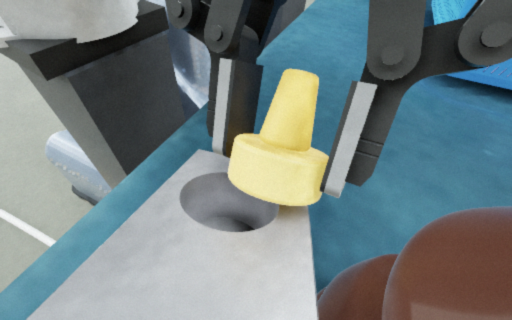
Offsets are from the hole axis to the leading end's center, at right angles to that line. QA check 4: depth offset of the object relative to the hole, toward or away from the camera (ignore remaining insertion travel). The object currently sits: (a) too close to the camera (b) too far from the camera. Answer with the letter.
b

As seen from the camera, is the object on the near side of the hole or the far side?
far

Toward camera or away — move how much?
5.8 mm toward the camera.

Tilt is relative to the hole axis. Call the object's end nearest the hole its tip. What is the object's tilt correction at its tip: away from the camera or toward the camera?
The tip needs 10° away from the camera.

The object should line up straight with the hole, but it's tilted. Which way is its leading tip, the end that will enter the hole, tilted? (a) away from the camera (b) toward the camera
b

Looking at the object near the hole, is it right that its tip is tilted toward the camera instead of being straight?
Yes

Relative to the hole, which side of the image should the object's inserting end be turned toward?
Right

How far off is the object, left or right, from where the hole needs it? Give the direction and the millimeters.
16.0 mm right
